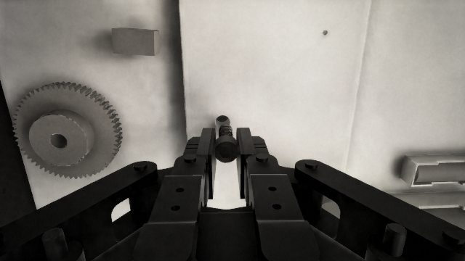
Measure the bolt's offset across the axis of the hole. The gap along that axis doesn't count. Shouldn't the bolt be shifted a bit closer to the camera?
Yes
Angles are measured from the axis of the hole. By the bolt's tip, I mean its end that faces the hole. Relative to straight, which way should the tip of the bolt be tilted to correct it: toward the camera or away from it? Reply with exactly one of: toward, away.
away
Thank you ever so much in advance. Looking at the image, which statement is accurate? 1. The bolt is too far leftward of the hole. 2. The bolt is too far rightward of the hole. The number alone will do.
2
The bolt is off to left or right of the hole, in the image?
Right
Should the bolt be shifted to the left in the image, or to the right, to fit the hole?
It should be shifted to the left.
